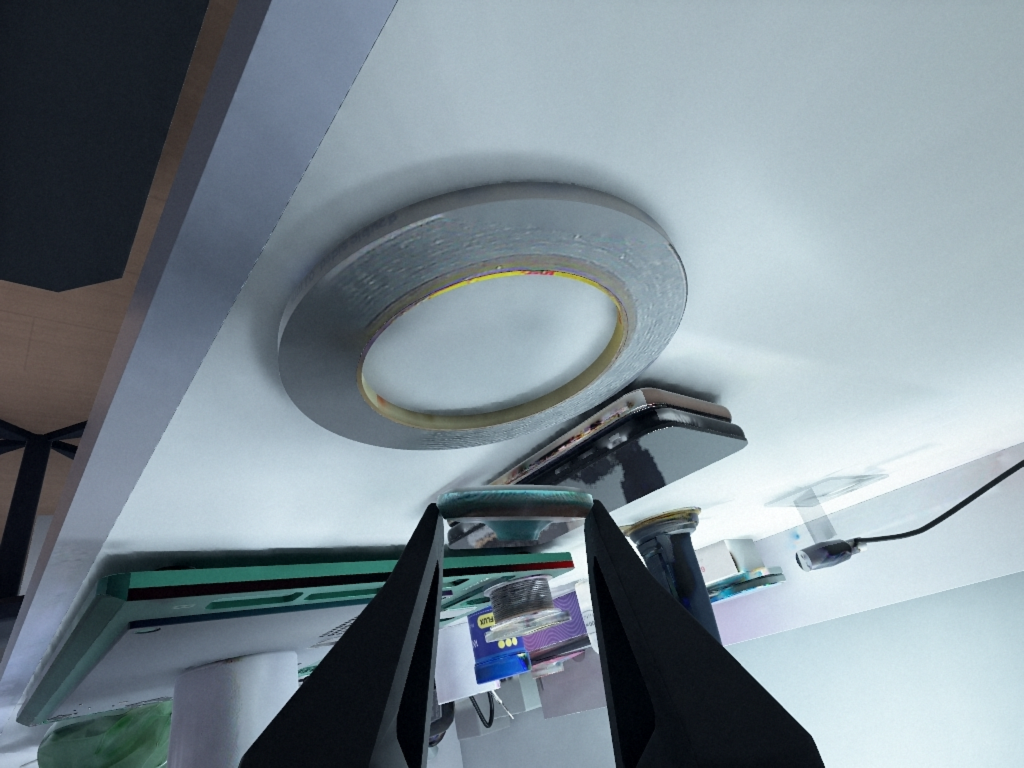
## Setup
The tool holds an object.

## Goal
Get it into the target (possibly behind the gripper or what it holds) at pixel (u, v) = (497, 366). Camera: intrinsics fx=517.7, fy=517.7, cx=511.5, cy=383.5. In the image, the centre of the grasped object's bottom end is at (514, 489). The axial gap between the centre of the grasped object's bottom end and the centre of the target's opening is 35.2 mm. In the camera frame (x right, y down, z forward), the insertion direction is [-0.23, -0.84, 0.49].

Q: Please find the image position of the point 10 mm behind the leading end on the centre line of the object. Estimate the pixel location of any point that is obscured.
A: (514, 525)
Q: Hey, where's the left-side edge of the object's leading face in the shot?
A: (442, 489)
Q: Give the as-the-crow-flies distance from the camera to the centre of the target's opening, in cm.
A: 15.6 cm
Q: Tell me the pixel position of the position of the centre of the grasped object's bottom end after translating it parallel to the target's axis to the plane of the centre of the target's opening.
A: (488, 384)
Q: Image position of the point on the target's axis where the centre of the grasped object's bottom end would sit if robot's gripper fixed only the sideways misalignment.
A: (526, 475)
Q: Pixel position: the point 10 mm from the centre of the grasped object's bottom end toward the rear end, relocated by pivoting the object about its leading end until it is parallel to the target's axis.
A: (523, 523)
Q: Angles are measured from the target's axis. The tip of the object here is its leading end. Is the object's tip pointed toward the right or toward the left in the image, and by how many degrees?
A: Toward the right, 14°
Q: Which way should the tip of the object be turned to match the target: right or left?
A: Left
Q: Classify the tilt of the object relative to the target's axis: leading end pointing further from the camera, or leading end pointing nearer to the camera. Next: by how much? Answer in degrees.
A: 13° nearer
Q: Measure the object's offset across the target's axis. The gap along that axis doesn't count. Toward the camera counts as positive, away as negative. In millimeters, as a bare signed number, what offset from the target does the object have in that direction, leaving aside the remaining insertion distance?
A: -9.1
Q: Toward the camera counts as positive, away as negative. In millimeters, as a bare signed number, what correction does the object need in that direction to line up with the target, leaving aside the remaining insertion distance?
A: 9.1
